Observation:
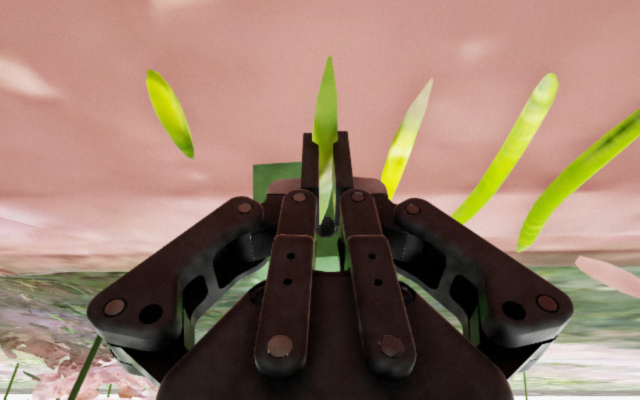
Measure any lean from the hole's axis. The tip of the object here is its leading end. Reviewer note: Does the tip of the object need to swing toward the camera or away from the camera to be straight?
The tip needs to swing 11.8° away from the camera.
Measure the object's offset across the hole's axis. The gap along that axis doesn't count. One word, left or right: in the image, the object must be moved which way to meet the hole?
right
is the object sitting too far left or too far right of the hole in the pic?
too far left
